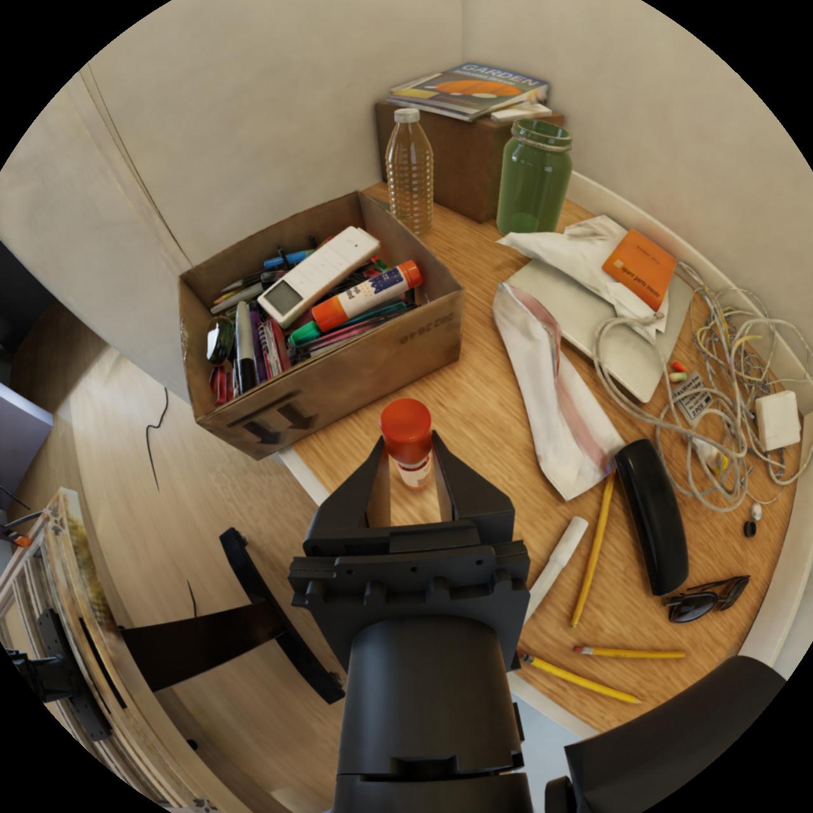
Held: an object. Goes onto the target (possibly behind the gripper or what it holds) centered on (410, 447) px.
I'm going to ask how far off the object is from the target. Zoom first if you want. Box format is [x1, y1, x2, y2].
[360, 390, 460, 490]
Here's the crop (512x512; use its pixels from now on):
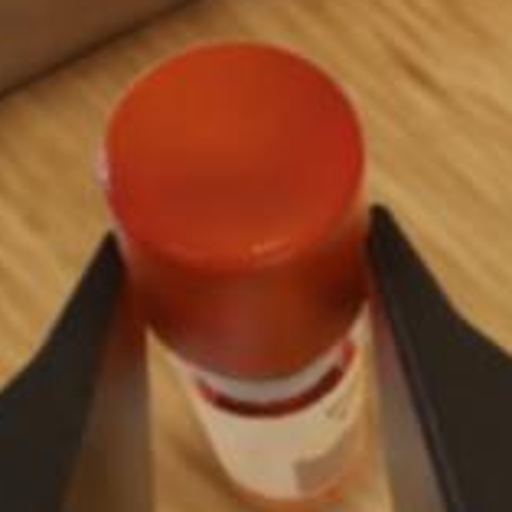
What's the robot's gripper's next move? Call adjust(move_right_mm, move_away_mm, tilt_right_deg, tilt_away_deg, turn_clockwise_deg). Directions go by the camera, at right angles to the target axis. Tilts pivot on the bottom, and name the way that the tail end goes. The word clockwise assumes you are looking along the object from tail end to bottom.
adjust(0.1, 2.1, -1, -9, 0)
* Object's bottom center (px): (252,269)
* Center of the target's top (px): (257,296)
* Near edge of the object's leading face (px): (271,378)
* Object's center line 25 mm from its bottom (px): (237,158)
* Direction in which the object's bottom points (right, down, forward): [0.06, 0.53, 0.84]
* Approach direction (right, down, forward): [0.06, 0.40, 0.91]
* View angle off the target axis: 17 deg
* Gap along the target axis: 18.1 mm
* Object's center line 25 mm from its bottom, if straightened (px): (238,193)
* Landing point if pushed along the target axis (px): (259,312)
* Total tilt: 9 deg
